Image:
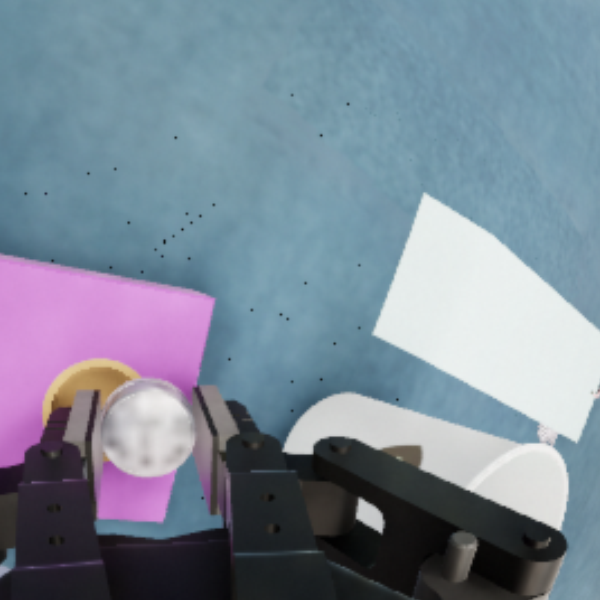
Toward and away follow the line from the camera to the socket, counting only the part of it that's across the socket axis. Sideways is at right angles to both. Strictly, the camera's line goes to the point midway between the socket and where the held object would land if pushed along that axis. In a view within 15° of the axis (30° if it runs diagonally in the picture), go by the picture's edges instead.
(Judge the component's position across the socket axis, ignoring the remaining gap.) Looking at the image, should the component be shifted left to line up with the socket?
Yes
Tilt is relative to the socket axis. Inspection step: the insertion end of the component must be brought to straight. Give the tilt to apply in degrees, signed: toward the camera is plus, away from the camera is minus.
8°
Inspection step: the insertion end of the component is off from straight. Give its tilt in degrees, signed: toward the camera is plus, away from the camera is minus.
-8°
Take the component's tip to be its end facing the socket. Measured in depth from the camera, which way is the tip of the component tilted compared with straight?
Away from the camera
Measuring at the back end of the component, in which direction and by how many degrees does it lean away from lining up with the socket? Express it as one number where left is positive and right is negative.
+10°
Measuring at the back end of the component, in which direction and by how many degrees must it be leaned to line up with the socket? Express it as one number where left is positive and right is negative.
-10°
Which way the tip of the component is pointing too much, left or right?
It points too much to the right.
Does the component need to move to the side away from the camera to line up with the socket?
No
